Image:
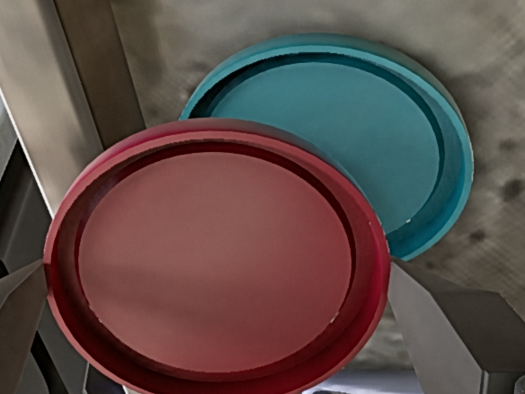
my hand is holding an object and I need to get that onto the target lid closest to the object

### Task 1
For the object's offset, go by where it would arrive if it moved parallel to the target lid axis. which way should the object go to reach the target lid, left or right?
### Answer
right
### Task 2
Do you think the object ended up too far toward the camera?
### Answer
No
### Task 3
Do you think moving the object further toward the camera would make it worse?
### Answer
No
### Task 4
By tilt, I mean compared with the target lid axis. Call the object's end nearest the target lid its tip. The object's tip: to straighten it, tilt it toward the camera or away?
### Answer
Toward, by 11°.
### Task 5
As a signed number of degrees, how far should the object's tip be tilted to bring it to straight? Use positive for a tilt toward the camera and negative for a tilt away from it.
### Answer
+11°
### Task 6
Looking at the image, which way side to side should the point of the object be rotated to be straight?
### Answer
Right
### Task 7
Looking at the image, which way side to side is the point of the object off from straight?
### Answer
Left
